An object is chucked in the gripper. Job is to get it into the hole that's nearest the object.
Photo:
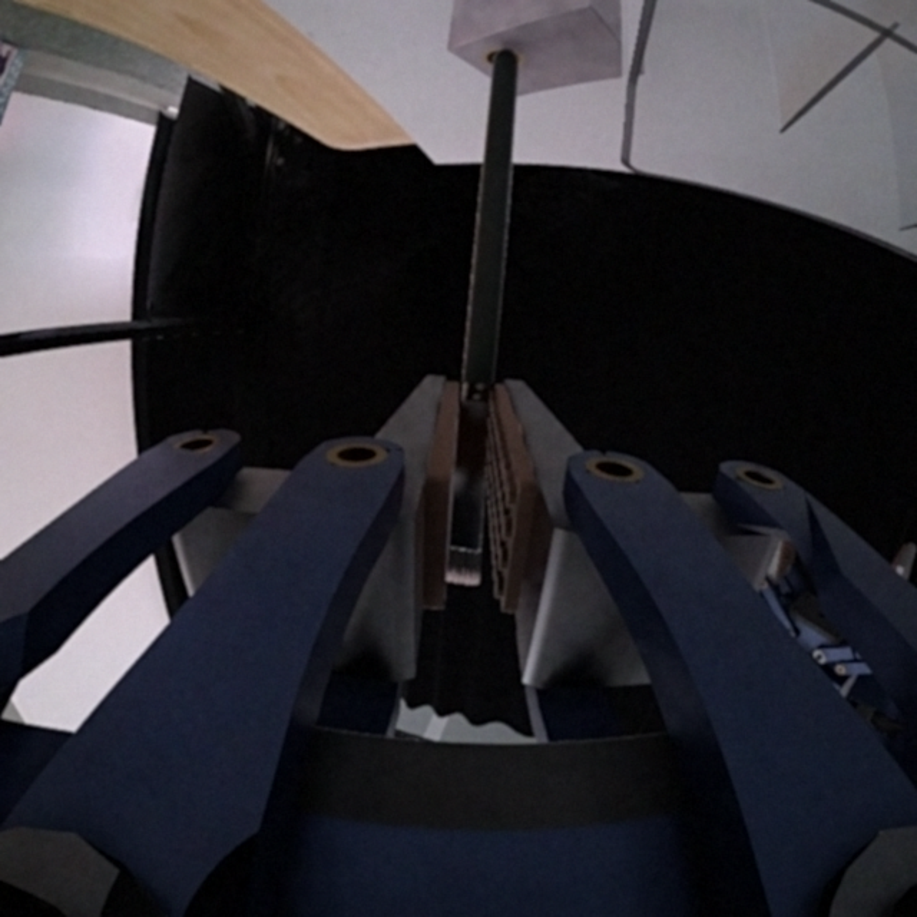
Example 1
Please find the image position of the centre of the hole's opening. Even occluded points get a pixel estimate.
[503, 59]
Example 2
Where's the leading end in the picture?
[506, 50]
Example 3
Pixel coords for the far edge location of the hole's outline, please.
[502, 67]
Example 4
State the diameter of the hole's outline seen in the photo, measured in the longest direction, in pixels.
34 px
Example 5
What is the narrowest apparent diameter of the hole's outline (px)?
17 px
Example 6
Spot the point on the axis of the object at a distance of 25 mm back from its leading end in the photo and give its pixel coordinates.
[501, 109]
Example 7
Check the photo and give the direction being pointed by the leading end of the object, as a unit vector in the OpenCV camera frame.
[0.09, -0.99, -0.12]
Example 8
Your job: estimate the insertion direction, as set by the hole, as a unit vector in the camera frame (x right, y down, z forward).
[0.09, -0.96, -0.28]
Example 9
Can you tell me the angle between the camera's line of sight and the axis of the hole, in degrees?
55 deg
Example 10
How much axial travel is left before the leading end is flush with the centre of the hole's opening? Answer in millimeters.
1.5 mm
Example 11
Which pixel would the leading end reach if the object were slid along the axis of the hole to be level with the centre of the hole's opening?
[506, 46]
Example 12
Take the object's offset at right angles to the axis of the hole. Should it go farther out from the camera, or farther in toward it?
Farther out from the camera, 7.5 mm.
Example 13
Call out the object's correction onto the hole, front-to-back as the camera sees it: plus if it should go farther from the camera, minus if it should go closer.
+7.5 mm
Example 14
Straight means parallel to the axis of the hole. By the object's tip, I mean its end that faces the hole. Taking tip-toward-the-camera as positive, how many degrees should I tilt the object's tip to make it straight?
10 degrees
